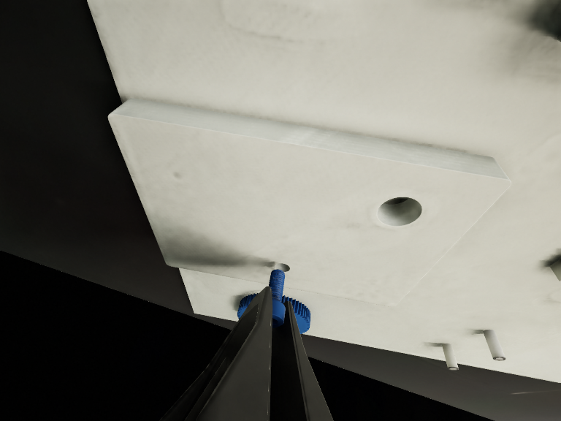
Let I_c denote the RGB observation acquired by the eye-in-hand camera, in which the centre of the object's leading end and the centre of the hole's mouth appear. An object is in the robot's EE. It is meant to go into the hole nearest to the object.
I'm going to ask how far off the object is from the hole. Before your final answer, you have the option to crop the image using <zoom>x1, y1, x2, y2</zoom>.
<zoom>220, 250, 320, 350</zoom>
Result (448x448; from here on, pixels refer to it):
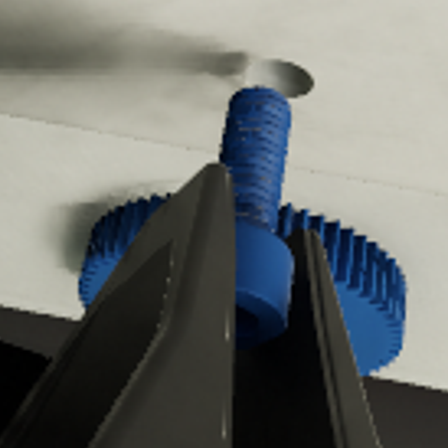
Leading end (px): (260, 107)
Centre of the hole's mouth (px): (279, 80)
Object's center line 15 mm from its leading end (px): (244, 211)
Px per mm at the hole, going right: 7.6
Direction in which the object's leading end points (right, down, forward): [0.12, -0.61, 0.78]
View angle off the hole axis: 58°
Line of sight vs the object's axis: 52°
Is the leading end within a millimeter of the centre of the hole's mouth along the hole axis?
No
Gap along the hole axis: 6.2 mm
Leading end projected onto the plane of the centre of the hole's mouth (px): (267, 65)
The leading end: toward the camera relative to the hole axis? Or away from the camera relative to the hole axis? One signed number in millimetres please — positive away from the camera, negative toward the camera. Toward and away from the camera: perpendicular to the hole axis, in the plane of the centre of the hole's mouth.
-3.0
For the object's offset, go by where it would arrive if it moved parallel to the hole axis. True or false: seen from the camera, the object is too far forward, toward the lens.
True
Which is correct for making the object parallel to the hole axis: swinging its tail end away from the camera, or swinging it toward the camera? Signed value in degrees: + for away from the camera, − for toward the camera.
+8
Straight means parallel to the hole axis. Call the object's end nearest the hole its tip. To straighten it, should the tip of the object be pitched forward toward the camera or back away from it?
The tip should be pitched forward toward the camera.
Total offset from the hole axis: 3.4 mm
